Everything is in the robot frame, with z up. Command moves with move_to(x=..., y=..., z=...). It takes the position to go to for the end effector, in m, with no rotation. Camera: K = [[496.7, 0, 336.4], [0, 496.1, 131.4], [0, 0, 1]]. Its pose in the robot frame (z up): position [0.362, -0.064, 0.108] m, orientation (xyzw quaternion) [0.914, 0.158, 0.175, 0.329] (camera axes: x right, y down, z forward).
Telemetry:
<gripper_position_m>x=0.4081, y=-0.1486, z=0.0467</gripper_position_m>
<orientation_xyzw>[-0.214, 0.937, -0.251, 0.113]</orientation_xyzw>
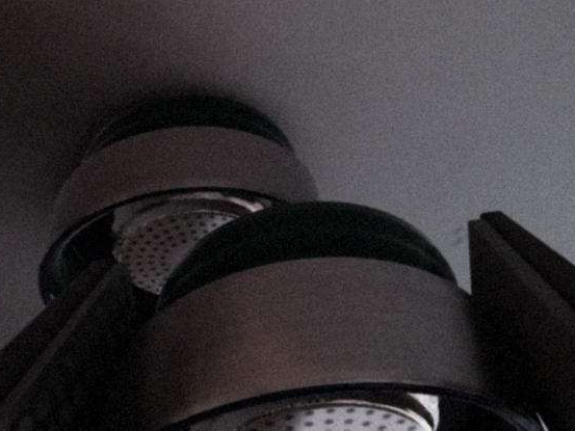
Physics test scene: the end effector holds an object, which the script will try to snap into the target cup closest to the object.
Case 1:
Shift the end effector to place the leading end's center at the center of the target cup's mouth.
move_to(x=0.3902, y=-0.1695, z=0.0277)
